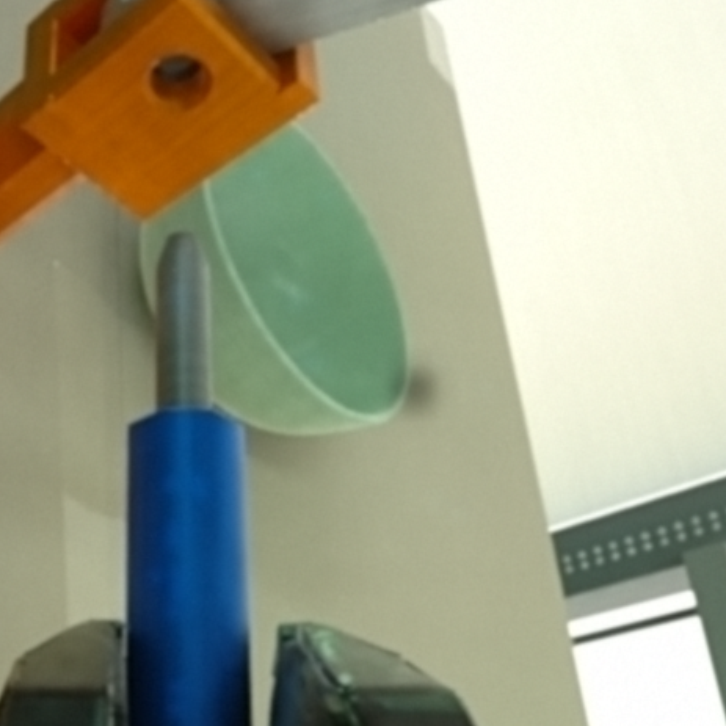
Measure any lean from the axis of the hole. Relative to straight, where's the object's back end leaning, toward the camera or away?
It's leaning away from the camera.

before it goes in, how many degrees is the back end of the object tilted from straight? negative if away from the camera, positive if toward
-6°

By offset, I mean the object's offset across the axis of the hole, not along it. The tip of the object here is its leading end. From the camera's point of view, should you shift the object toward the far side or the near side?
The near side

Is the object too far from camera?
Yes
